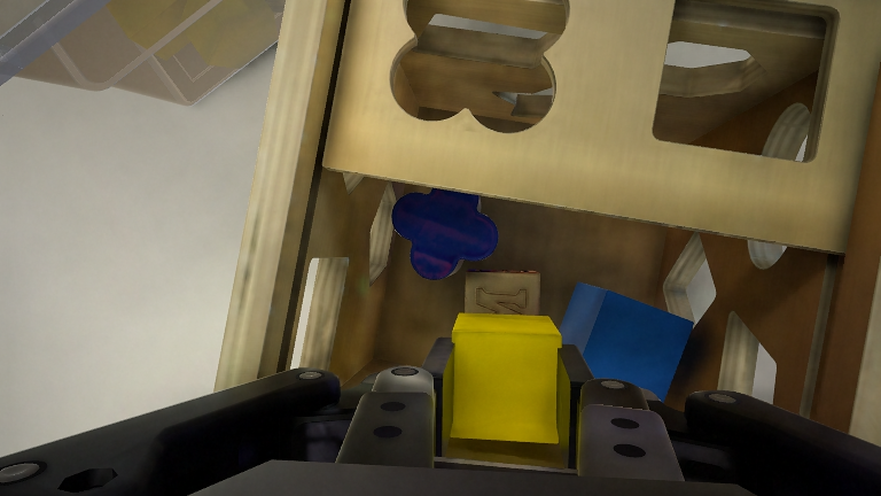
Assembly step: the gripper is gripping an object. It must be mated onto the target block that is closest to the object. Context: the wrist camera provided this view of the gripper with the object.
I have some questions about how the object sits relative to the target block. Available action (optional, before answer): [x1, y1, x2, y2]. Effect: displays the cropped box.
[370, 200, 590, 420]
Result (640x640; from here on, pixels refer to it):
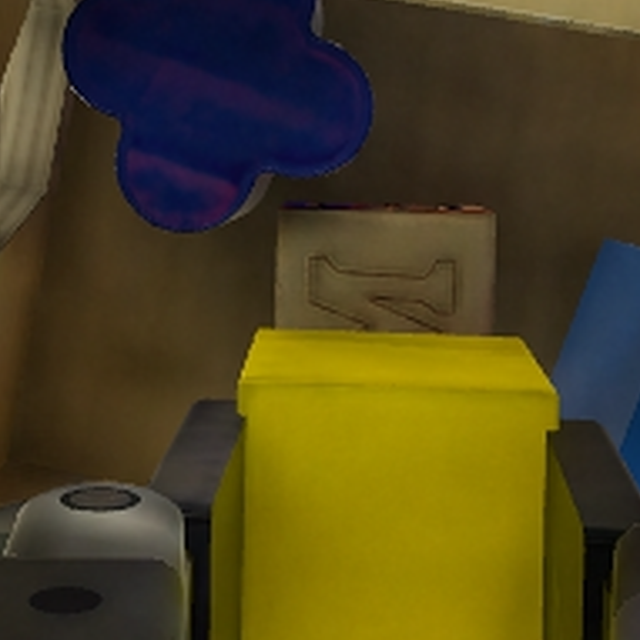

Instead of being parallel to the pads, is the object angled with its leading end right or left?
Left

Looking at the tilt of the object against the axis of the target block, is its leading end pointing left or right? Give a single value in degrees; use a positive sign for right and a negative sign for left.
0.2

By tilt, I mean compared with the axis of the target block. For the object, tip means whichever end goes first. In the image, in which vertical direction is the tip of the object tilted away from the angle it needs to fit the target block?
Up

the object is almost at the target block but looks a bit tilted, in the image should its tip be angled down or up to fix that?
its tip should be angled down.

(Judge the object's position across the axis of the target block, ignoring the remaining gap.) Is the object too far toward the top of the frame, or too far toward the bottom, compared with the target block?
Too far toward the bottom

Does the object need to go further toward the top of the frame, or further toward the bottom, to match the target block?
Further toward the top

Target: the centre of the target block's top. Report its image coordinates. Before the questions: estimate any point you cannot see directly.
[384, 319]

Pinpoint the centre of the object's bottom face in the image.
[385, 462]

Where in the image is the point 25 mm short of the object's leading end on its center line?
[391, 528]

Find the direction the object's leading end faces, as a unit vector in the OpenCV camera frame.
[0.10, -0.04, 0.99]

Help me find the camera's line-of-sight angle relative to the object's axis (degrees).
14.6°

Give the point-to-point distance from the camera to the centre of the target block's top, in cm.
20.8 cm

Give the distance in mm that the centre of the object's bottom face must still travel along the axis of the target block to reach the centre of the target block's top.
Unclear when looking along the axis: about 27 to 48 mm. A look from the side would help.

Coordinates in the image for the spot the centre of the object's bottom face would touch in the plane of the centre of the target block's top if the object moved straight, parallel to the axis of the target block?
[378, 413]

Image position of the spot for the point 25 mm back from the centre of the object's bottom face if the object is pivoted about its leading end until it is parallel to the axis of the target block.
[391, 512]
